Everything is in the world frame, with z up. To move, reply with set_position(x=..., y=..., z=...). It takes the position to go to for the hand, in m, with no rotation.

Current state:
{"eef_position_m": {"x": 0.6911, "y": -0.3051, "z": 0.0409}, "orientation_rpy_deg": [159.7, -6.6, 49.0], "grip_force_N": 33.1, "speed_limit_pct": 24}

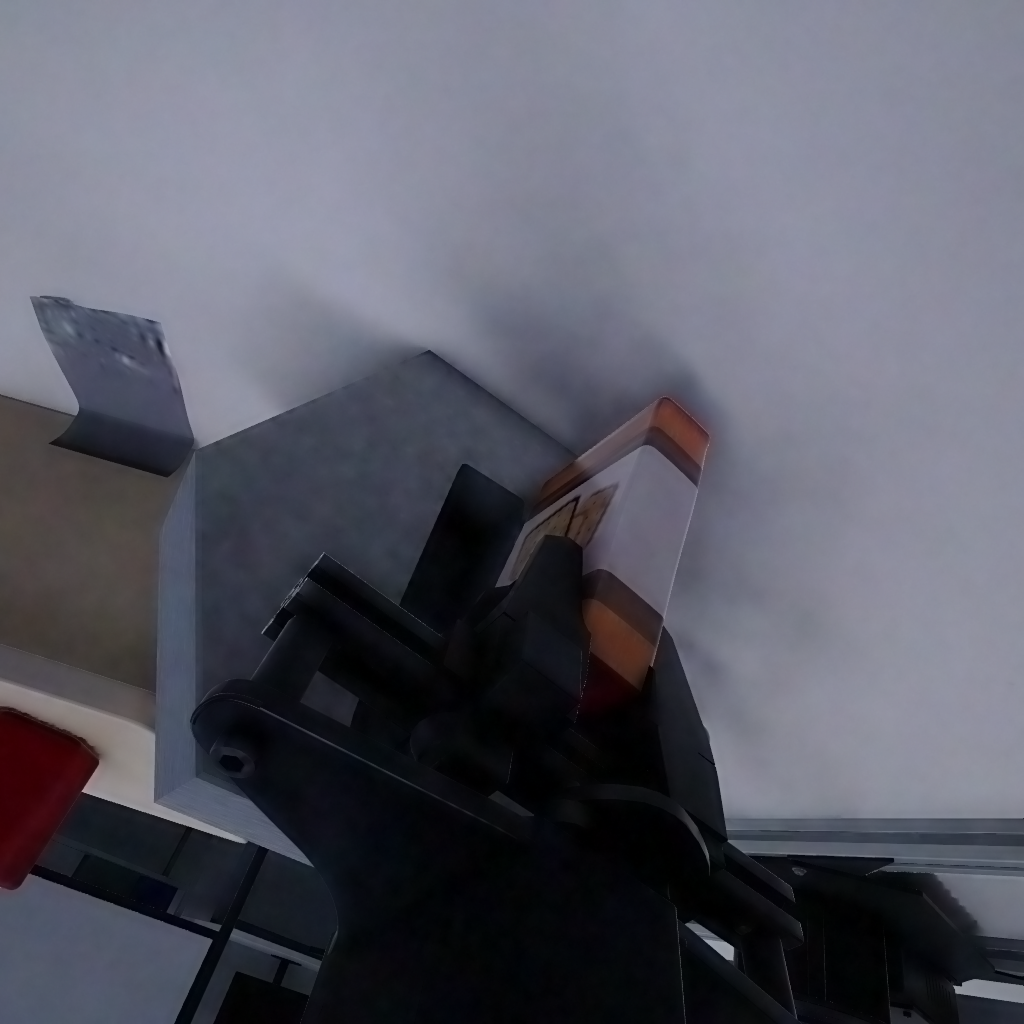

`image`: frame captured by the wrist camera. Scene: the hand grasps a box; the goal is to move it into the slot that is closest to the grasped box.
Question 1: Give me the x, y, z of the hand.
{"x": 0.6911, "y": -0.3051, "z": 0.0409}
